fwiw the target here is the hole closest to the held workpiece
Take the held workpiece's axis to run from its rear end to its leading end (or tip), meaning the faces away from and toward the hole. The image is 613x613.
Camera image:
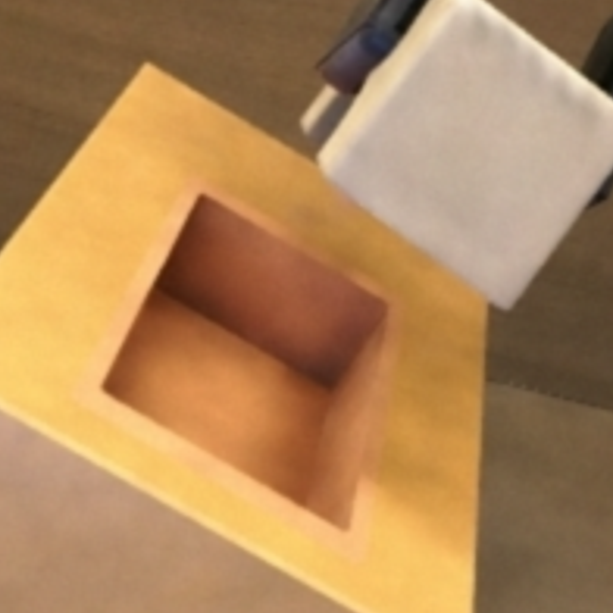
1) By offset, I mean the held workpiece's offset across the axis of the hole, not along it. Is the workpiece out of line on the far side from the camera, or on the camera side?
On the far side from the camera, 10.8 mm.
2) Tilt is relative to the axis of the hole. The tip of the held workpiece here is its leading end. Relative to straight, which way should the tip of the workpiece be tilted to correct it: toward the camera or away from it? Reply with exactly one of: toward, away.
away
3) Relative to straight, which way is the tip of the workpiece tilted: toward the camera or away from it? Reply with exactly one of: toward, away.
toward
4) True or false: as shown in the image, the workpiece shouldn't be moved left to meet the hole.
False
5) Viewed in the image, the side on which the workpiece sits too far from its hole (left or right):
Right
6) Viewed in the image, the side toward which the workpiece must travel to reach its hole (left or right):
Left
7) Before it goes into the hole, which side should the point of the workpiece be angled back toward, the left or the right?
It should be angled back toward the right.
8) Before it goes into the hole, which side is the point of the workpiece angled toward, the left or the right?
It's angled toward the left.
